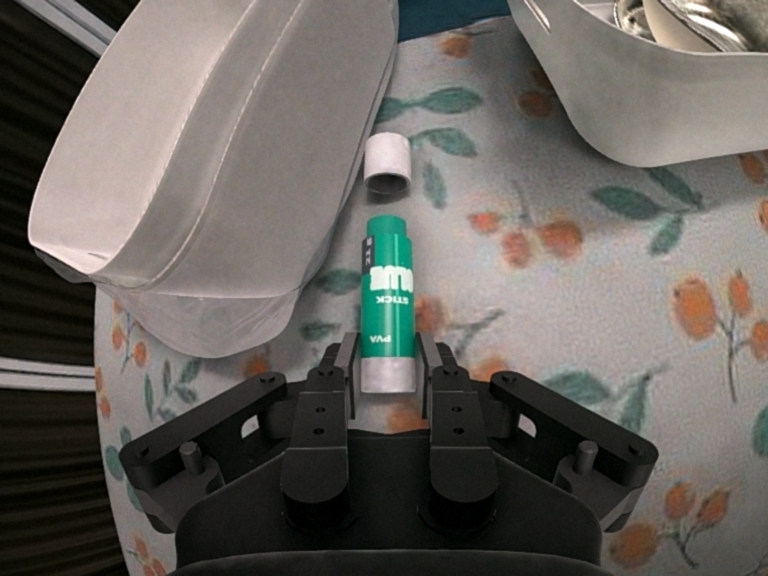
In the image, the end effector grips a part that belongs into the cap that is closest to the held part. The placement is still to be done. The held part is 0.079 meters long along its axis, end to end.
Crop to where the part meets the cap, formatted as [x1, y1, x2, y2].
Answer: [250, 80, 540, 370]
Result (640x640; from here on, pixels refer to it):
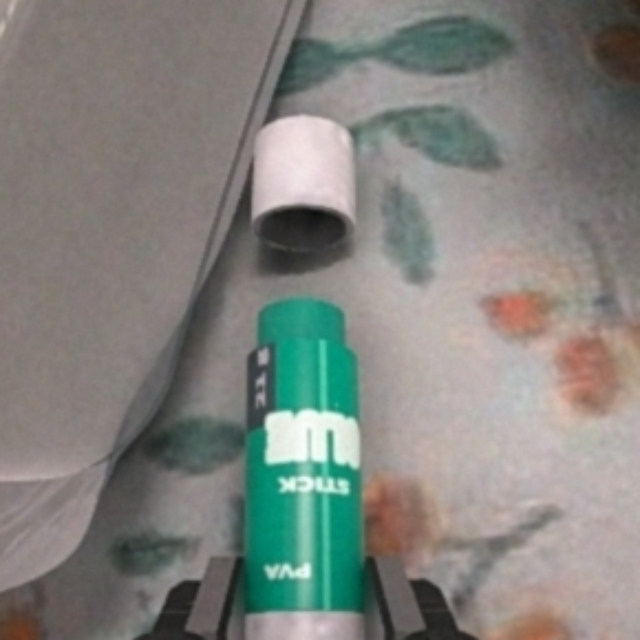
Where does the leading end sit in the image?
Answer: [301, 317]
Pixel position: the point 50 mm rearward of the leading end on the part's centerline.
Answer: [303, 543]
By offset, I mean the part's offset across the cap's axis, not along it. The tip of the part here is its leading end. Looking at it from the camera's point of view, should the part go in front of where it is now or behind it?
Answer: behind
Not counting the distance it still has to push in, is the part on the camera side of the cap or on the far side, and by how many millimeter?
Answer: On the camera side, 2.2 mm.
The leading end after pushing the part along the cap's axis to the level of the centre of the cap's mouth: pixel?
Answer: [302, 224]
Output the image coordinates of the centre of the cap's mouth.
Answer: [303, 229]
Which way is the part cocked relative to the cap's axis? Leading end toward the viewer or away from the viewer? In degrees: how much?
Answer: Away, 4°
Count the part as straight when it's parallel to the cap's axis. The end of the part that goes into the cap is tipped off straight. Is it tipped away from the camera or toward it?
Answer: away
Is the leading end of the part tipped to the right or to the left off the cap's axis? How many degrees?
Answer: Left, 1°
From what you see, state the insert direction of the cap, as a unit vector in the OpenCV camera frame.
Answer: [0.02, -0.98, 0.19]
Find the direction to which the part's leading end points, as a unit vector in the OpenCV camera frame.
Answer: [-0.01, -0.96, 0.27]
